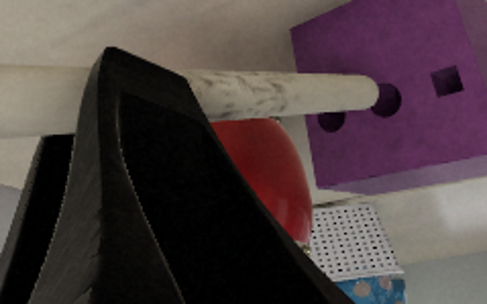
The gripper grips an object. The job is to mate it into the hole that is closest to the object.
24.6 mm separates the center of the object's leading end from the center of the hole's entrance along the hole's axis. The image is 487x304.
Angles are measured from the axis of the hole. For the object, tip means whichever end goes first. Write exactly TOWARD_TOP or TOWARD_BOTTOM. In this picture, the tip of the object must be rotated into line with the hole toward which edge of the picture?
TOWARD_BOTTOM

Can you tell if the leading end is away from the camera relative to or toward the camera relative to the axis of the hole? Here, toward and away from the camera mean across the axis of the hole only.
Toward

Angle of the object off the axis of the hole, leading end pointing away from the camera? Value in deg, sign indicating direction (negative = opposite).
+9

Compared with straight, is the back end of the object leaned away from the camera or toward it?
Toward the camera
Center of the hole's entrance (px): (384, 100)
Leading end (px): (364, 92)
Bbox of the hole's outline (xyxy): [368, 82, 401, 117]
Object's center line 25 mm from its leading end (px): (336, 92)
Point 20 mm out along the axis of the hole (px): (361, 91)
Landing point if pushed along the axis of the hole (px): (393, 102)
